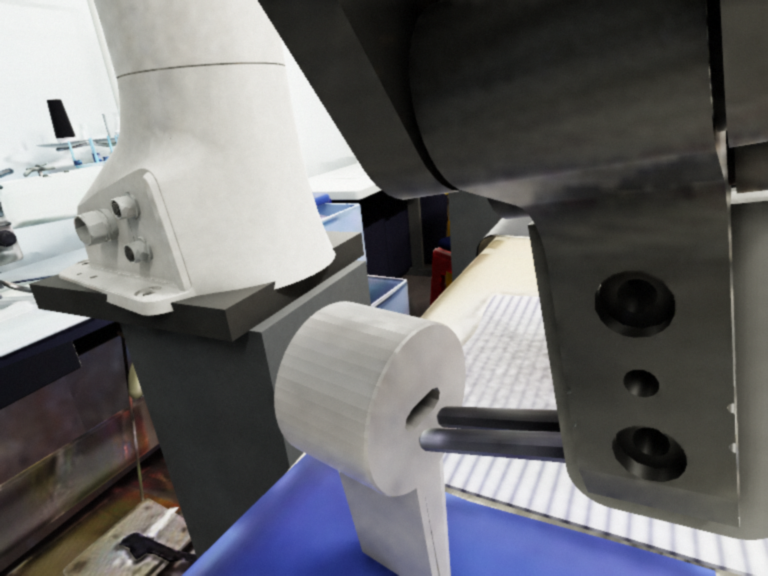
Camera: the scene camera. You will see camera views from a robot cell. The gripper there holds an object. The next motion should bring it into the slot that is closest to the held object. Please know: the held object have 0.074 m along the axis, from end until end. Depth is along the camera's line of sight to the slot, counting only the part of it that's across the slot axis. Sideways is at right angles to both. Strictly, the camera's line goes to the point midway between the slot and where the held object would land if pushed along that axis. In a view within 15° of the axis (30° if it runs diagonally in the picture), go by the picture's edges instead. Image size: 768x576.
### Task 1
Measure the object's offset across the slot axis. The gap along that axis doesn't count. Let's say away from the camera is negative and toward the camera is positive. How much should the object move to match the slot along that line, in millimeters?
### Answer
-3 mm
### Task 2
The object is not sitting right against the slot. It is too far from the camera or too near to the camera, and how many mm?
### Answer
Too near to the camera, by 3 mm.
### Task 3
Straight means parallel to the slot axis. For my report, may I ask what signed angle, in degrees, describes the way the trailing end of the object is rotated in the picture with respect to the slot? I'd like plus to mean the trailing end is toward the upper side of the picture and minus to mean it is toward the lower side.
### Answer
+14°
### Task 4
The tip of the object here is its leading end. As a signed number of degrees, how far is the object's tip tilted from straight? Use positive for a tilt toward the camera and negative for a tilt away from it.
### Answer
-12°
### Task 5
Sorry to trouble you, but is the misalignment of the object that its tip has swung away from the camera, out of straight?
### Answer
Yes
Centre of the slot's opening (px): [423, 409]
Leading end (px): [430, 427]
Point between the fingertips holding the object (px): [677, 394]
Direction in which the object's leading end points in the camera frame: [-0.73, 0.14, 0.67]
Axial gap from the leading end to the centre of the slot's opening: 5 mm
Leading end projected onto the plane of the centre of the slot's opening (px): [411, 419]
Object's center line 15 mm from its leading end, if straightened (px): [501, 454]
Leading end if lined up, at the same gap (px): [442, 416]
